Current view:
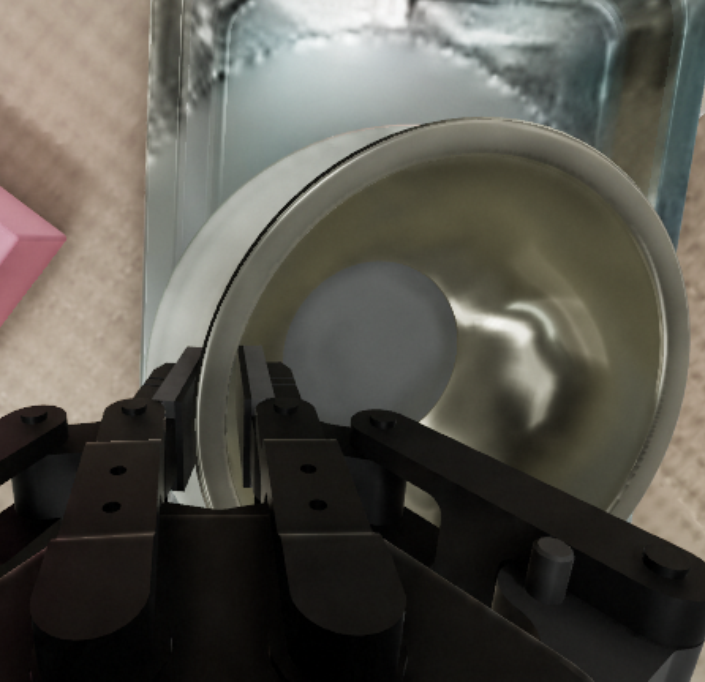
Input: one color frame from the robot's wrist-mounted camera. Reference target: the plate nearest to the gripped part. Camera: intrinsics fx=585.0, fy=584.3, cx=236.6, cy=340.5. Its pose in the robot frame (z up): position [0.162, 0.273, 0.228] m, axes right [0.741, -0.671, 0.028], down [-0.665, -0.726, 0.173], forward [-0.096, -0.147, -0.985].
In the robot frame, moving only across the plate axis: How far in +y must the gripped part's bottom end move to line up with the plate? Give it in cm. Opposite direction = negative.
-2.16
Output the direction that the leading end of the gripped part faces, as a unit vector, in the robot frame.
[-0.10, 0.17, -0.98]
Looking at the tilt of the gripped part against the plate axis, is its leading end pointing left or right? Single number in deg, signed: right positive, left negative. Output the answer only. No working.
-11
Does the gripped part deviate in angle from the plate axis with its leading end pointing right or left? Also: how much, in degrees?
Left, 11°
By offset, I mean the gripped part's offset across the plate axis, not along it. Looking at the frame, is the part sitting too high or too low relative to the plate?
Too high
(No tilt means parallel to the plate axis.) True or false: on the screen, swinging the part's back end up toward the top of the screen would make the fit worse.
False
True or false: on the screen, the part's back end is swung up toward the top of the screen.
False
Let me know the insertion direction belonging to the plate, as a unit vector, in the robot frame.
[0.00, 0.00, -1.00]
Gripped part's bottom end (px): (371, 354)
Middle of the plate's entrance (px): (400, 389)
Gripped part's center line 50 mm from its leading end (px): (457, 403)
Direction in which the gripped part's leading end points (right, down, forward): [-0.22, -0.23, 0.95]
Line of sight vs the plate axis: 22°
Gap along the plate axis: 1.36 cm
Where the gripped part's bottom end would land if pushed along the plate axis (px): (361, 346)
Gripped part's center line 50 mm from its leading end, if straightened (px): (422, 393)
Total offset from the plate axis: 2.16 cm
